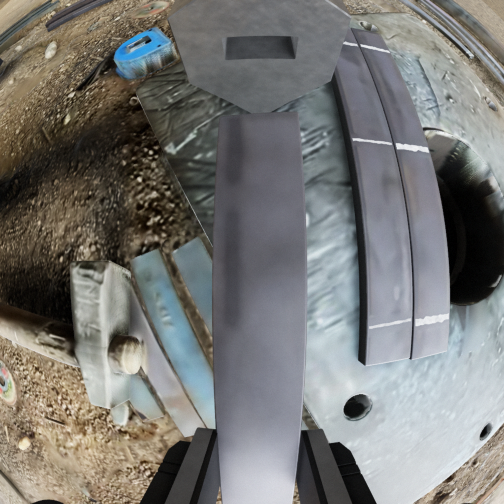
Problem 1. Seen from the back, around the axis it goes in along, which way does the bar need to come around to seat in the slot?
Clockwise
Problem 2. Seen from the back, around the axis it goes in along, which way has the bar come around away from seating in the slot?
Counterclockwise
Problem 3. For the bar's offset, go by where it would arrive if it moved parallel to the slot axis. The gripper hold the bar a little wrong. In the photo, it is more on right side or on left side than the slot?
Left side
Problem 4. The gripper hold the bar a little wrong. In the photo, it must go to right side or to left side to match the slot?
Right side
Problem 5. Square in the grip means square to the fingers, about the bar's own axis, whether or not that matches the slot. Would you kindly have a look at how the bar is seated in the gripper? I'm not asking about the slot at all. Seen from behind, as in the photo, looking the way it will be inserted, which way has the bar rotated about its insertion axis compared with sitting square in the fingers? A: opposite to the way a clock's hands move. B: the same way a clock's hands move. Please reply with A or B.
A
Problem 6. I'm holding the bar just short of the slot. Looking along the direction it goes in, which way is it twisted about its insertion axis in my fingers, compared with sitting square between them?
Counterclockwise
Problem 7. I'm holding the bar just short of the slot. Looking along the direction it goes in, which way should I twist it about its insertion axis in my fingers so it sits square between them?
Clockwise
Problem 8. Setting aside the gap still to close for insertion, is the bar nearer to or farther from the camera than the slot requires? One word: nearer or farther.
farther
